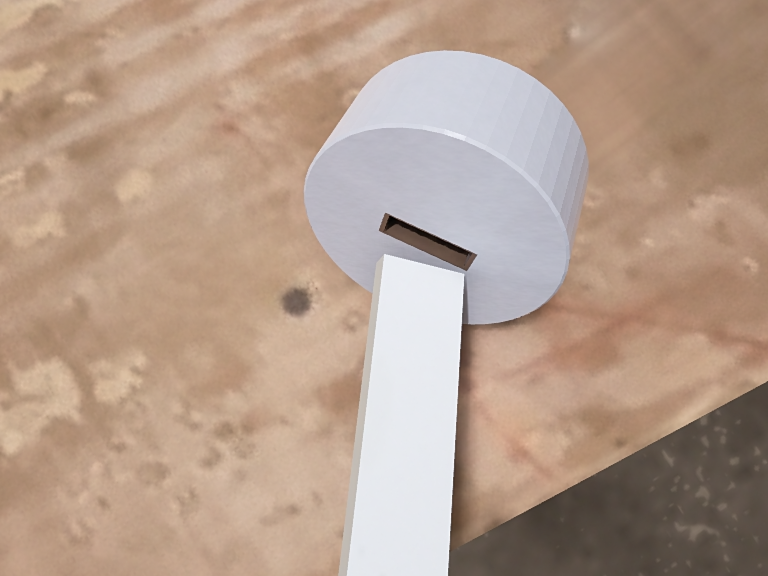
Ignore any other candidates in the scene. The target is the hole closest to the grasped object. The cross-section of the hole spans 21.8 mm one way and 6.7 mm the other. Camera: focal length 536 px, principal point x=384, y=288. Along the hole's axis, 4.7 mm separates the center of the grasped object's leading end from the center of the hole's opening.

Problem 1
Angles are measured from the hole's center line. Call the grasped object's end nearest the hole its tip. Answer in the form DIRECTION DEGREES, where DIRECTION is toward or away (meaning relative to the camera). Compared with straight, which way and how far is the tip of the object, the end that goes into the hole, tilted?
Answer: toward 11
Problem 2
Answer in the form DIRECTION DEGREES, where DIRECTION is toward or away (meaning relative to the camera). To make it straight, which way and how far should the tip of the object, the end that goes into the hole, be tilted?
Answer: away 11
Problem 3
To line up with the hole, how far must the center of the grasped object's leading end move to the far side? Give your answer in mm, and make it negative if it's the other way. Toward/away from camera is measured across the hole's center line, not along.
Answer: -4.5
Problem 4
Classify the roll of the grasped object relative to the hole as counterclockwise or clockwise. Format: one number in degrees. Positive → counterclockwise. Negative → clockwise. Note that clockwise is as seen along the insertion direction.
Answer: -10
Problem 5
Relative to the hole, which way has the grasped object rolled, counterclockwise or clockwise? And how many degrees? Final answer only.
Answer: 10 degrees clockwise
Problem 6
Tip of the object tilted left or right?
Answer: Left
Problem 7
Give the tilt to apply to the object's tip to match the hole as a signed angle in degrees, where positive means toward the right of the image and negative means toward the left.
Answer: +17°
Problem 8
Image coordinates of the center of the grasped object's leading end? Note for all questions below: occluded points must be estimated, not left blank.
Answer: x=420, y=268
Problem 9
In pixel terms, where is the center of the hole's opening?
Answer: x=426, y=242
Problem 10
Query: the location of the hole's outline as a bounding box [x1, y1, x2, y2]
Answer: [383, 215, 472, 268]
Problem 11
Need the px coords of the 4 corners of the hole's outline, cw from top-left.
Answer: x=389, y=215, x=472, y=253, x=462, y=268, x=383, y=232
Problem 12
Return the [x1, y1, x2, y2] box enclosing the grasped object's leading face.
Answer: [376, 254, 464, 281]
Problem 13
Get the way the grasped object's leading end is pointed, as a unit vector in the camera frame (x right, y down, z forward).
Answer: [0.11, -0.92, 0.37]
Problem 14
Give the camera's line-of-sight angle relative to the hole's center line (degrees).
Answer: 50
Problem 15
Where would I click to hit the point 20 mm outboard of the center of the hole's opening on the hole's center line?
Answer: x=398, y=305
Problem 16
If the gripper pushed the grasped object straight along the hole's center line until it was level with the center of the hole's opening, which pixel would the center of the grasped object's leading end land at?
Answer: x=426, y=254
